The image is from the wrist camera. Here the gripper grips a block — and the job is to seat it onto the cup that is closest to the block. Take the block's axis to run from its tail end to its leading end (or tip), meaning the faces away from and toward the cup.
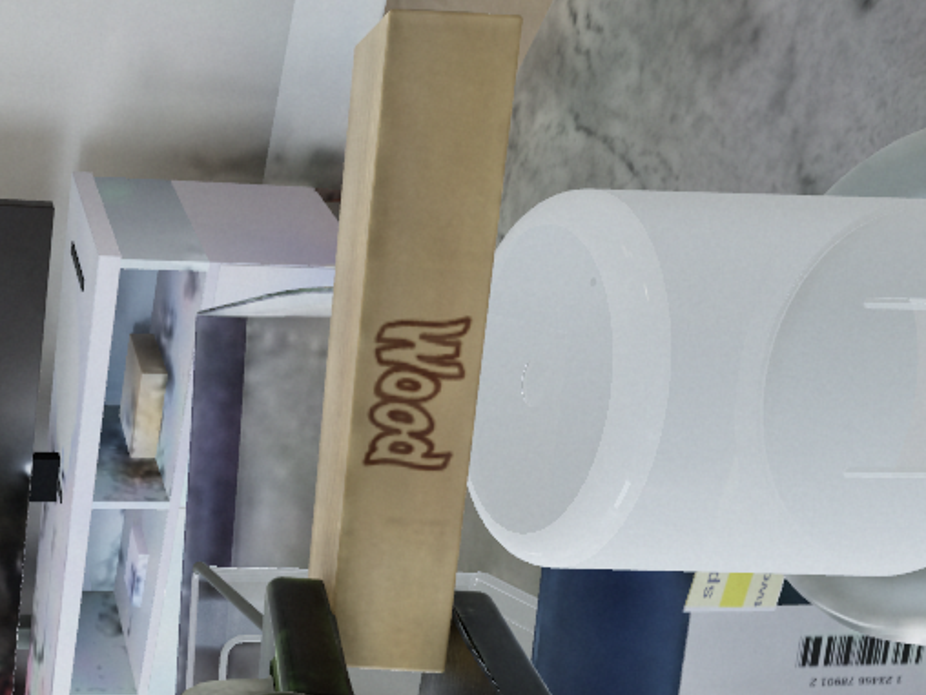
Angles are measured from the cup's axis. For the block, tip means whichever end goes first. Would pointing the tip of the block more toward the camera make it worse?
Yes
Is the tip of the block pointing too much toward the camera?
Yes
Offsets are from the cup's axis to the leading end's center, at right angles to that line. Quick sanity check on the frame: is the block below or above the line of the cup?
Above
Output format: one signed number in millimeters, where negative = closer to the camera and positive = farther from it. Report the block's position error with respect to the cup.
7.0
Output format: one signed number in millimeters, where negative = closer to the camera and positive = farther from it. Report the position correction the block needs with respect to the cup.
-7.0
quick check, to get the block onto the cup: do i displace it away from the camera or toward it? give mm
toward the camera, 7.0 mm
